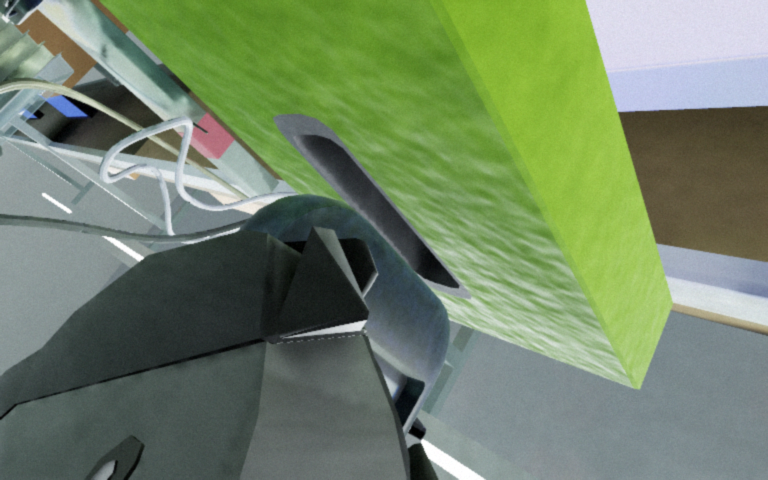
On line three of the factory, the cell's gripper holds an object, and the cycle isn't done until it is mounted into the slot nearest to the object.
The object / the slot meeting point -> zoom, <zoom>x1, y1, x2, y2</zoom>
<zoom>200, 0, 580, 380</zoom>
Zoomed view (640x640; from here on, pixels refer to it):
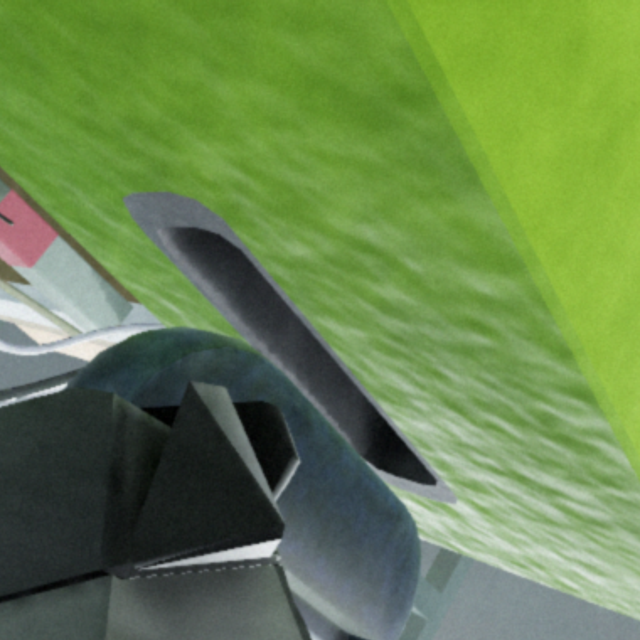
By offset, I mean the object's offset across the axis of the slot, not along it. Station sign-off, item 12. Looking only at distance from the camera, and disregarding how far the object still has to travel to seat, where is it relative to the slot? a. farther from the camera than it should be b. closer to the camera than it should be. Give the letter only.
b
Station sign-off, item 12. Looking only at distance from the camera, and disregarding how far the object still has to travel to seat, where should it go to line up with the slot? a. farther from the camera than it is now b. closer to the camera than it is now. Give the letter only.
a
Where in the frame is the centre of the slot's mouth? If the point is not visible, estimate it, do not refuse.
(313, 374)
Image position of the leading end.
(322, 429)
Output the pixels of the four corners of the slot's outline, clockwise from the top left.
(144, 226), (222, 227), (446, 492), (371, 468)
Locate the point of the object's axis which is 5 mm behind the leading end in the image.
(300, 465)
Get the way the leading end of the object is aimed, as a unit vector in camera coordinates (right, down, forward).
[0.52, -0.81, 0.29]
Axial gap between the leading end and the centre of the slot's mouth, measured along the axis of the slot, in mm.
9.3 mm
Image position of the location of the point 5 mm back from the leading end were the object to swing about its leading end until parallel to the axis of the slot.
(300, 465)
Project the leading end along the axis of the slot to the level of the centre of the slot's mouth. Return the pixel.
(362, 364)
